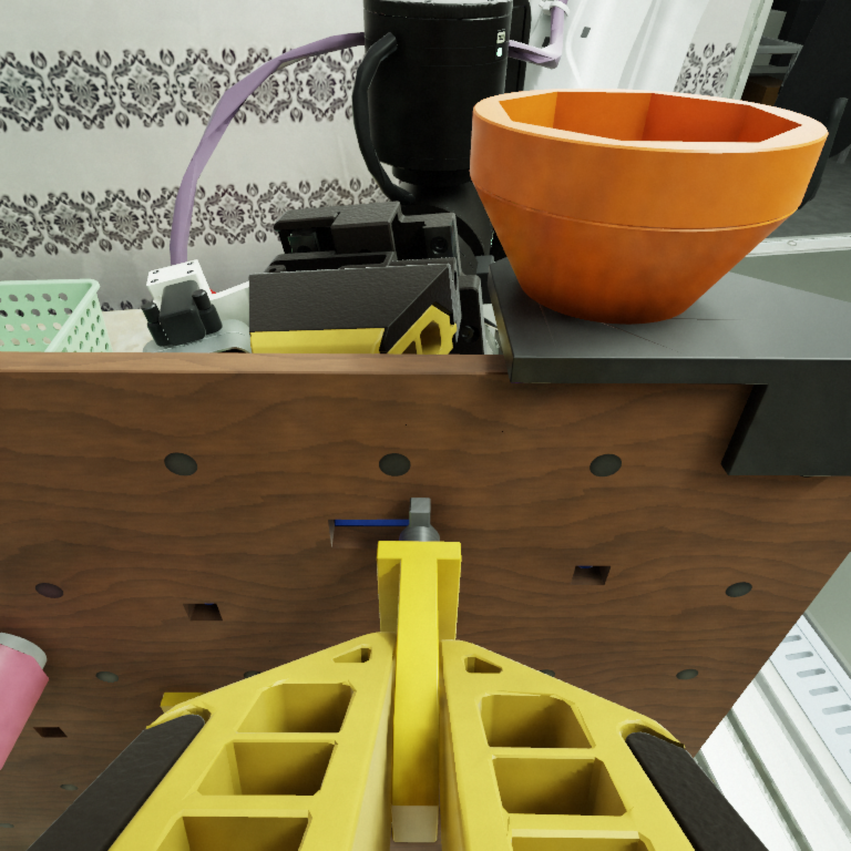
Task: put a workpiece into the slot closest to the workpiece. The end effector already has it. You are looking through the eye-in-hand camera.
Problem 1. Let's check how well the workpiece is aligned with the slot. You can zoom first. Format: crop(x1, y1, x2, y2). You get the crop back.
crop(230, 360, 710, 840)
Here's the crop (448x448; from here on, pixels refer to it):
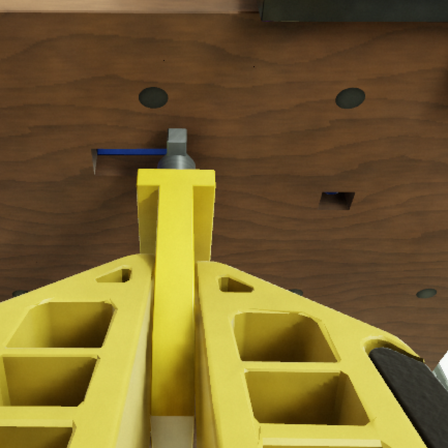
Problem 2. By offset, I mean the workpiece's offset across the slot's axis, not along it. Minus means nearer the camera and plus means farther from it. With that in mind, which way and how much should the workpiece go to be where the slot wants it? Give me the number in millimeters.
+5 mm
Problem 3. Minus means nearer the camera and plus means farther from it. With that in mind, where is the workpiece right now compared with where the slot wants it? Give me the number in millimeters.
-5 mm
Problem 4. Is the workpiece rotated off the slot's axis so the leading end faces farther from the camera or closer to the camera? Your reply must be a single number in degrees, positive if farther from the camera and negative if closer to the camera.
+3
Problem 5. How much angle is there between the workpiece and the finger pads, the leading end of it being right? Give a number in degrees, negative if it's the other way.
-1
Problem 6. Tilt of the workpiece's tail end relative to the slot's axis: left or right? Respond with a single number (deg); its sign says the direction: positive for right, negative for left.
-1
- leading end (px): (176,154)
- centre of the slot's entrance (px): (132,162)
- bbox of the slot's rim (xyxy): [91, 148, 172, 174]
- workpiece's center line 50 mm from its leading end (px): (172,411)
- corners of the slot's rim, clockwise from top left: (91,148), (172,149), (172,174), (94,174)
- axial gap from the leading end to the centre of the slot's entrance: 2 mm
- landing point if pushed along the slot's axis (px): (176,147)
